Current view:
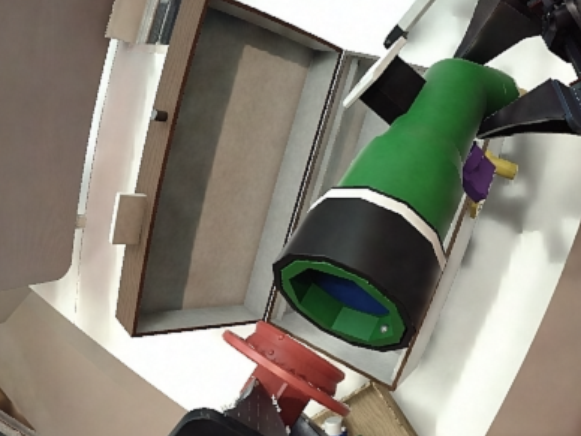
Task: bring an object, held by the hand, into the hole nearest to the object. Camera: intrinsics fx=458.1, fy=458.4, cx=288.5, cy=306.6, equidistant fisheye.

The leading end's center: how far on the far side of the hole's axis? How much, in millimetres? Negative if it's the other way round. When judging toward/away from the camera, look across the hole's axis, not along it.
10.1
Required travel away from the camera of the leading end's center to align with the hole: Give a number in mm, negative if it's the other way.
-10.1
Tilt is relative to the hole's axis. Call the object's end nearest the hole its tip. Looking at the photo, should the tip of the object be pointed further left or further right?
It should be pointed further left.
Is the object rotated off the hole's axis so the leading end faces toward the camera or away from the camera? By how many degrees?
toward, 17 deg
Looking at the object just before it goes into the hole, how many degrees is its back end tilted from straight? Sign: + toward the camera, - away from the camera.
-17°
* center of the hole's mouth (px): [340, 307]
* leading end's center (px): [303, 347]
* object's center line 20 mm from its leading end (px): [275, 390]
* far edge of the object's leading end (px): [303, 349]
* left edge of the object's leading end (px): [258, 318]
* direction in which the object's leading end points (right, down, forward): [0.54, -0.84, 0.09]
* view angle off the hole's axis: 64 deg
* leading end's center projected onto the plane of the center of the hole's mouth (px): [324, 310]
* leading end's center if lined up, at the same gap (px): [318, 345]
